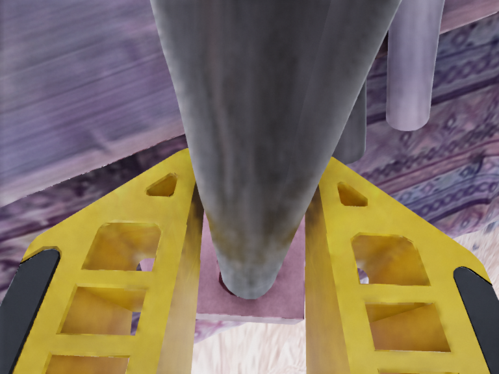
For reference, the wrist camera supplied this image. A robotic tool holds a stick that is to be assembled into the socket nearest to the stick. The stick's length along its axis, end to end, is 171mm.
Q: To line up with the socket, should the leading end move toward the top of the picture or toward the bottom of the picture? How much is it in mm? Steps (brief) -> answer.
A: Leading end at (248, 271), socket at (243, 269)
Gap along the axis ≈ 13.6 mm
Pushed straight in, it lands at (248, 276)
Its miss has a component of 7.4 px toward the bottom of the picture
Scale that way ≈ 2.35 px/mm
Offset = 7.4 / 2.35 = 3.1 mm
So: 3.1 mm up

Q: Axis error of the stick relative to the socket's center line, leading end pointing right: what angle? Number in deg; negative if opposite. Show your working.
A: Leading end at (248, 271)
50 mm back along its center line: (251, 241)
If it were straight, that would be at (252, 241)
The difference has a component of 1.1 px left
At about 3.41 px/mm, that's 1.1 / 3.41 = 0.3 mm
Its rear end leans asin(0.3 / 50) = 0° that way
So: 0

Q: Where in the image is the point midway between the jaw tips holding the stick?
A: (254, 160)

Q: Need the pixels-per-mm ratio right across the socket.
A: 2.3

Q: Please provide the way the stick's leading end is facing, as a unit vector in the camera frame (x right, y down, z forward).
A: [-0.02, 0.35, 0.94]

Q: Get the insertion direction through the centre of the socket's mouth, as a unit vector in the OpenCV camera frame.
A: [-0.02, 0.35, 0.94]

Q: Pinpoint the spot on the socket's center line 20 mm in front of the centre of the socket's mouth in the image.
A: (243, 259)

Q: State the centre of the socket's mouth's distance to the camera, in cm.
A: 19.4 cm
